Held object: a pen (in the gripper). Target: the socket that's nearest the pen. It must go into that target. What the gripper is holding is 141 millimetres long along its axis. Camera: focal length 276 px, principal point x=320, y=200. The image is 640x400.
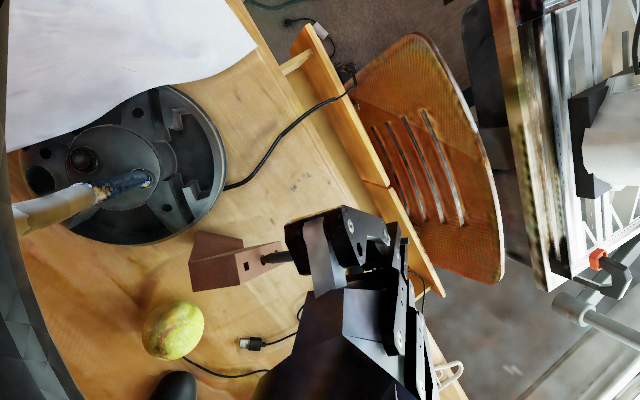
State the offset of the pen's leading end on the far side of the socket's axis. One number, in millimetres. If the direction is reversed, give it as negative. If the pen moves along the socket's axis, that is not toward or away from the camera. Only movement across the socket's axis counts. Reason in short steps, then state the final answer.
Leading end at x=262, y=259, socket at x=263, y=260
Gap along the axis ≈ 1.1 mm
Pushed straight in, it lands at x=261, y=259
Its miss has a component of 1.9 px nearer to the camera
Scale that way ≈ 0.55 px/mm
Offset = 1.9 / 0.55 = 3.5 mm
=> -3.5
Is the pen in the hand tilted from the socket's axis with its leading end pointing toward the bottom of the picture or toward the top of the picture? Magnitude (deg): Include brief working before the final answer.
Leading end at x=262, y=259
50 mm back along its center line: x=303, y=254
If it were straight, that would be at x=310, y=250
The difference has a component of 2.0 px toward the bottom of the picture
At about 1.15 px/mm, that's 2.0 / 1.15 = 1.7 mm
Its tail end leans asin(1.7 / 50) = 2° that way, so its leading end points toward the top of the picture
=> up, 2 deg
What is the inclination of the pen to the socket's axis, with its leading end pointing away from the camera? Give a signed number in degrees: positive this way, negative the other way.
14
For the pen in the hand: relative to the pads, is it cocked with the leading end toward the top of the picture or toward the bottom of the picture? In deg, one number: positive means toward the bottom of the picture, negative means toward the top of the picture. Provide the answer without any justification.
-2
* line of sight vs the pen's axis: 45 deg
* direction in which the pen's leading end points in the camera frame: [-0.83, 0.21, 0.52]
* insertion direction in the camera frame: [-0.93, 0.22, 0.29]
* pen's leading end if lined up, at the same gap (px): x=264, y=259
